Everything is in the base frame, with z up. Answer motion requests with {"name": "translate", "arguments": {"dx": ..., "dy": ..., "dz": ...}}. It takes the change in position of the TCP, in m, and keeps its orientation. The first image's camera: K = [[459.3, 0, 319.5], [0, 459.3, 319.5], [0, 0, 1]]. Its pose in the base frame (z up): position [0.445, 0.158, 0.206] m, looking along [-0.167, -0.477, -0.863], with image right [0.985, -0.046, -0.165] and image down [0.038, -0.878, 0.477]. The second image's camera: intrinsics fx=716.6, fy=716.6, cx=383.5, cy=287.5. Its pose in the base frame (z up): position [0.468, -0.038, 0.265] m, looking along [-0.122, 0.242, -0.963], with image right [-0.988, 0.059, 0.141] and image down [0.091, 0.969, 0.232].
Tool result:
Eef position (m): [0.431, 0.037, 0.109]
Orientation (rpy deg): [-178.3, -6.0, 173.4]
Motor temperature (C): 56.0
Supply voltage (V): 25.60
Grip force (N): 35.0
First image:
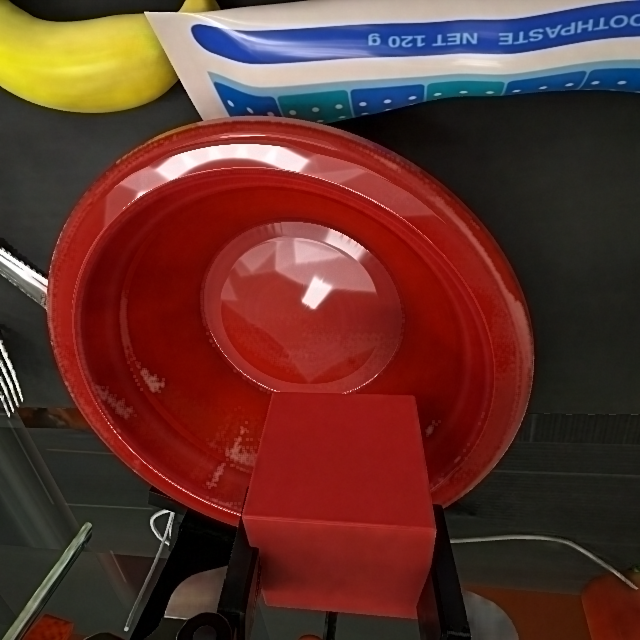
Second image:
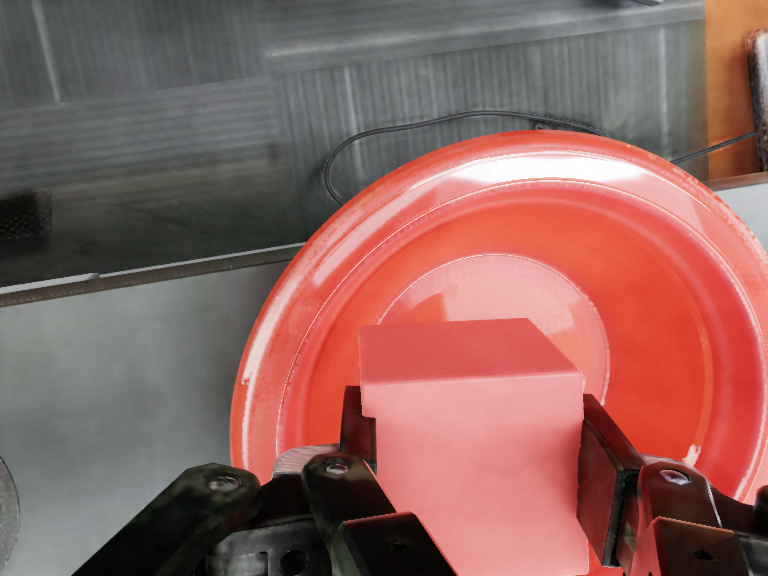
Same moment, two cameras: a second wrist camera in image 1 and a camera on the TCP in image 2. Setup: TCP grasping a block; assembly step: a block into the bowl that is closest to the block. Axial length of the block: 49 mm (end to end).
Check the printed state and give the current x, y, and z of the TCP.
[0.431, 0.037, 0.109]

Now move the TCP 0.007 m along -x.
{"name": "translate", "arguments": {"dx": -0.007, "dy": 0.000, "dz": 0.000}}
